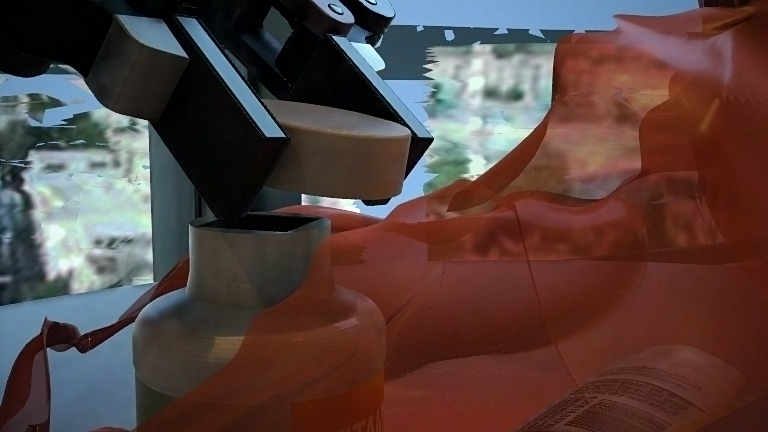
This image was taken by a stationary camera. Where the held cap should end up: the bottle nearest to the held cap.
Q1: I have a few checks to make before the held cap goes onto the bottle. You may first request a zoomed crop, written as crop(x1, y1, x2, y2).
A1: crop(140, 0, 570, 430)
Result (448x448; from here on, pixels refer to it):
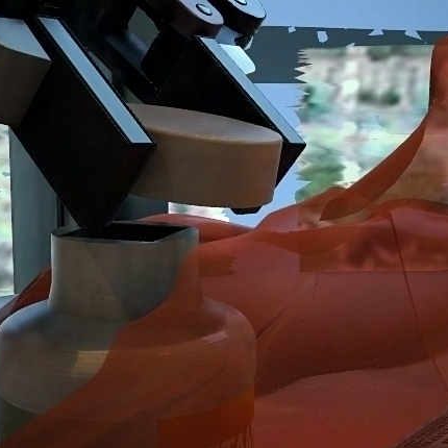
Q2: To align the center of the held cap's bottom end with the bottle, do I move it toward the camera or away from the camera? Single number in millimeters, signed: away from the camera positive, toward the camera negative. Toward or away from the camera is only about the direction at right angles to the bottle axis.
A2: 7
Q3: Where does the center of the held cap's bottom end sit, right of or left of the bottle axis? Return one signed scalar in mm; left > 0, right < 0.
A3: -11
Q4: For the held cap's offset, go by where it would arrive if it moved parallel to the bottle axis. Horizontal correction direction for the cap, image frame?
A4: left
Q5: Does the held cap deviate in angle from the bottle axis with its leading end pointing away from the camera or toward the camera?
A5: away
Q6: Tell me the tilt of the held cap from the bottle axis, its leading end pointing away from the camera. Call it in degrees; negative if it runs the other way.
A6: 5
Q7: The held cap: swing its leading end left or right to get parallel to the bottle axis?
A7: right
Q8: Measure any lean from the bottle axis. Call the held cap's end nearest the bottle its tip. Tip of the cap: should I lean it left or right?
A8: Right.
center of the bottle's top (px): (125, 231)
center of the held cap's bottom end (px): (177, 183)
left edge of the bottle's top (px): (50, 231)
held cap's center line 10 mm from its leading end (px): (184, 134)
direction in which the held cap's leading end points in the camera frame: [-0.16, 0.96, 0.22]
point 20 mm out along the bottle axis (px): (125, 136)
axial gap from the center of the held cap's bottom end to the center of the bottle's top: 11 mm
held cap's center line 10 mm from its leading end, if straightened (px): (177, 133)
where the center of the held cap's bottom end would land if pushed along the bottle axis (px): (177, 236)
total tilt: 10°
